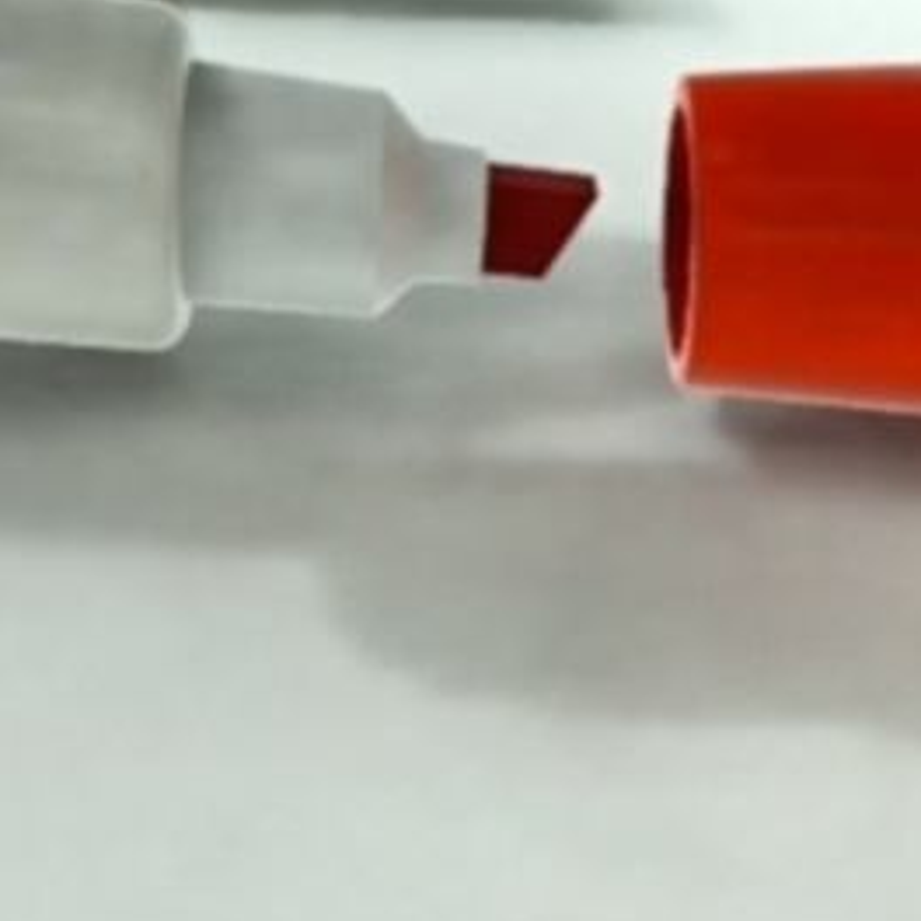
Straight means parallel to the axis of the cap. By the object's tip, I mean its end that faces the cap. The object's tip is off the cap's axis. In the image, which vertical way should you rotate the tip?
Up

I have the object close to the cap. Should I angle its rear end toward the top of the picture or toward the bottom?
Bottom

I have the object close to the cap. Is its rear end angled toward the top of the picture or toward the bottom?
Top

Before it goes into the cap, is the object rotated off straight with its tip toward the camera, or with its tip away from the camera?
It's rotated with its tip away from the camera.

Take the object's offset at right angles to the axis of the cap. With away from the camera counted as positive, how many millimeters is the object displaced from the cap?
7.2 mm

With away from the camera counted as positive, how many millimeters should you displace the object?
-7.2 mm

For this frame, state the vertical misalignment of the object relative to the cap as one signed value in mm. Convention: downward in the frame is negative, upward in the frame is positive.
+0.9 mm

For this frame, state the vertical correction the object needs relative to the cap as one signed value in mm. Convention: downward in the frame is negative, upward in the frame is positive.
-0.9 mm
